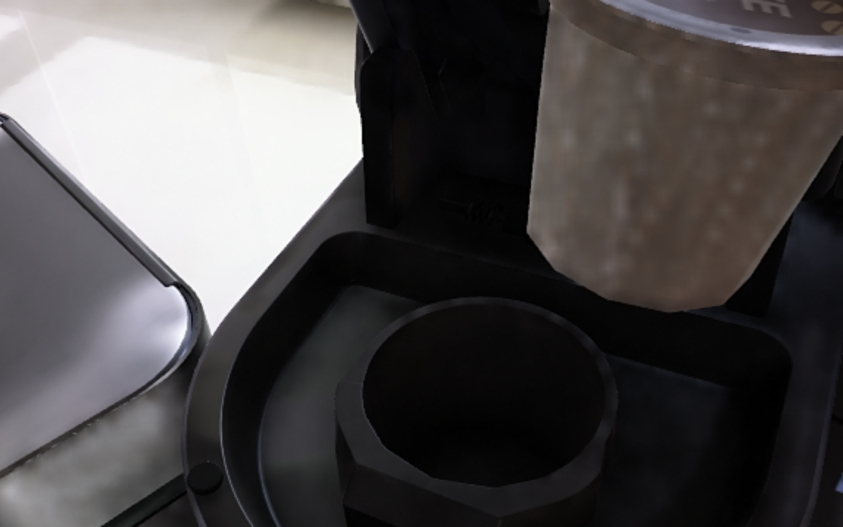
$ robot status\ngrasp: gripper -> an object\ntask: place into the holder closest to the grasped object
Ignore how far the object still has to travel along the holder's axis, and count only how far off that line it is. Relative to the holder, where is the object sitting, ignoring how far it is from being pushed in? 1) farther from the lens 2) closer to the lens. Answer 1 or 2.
1
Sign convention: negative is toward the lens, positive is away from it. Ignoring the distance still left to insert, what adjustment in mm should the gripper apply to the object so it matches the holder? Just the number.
-6.1
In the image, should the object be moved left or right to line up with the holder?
Left
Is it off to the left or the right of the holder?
right
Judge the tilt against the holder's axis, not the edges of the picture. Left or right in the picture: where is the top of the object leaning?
Right
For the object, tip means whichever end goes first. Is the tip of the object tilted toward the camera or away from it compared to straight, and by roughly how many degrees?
Toward the camera, 6°
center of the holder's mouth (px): (481, 387)
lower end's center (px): (633, 242)
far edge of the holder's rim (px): (491, 305)
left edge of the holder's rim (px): (365, 379)
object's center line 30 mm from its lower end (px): (692, 73)
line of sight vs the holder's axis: 41 degrees
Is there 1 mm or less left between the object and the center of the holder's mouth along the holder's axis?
no
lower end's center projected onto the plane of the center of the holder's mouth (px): (616, 373)
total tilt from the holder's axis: 12 degrees
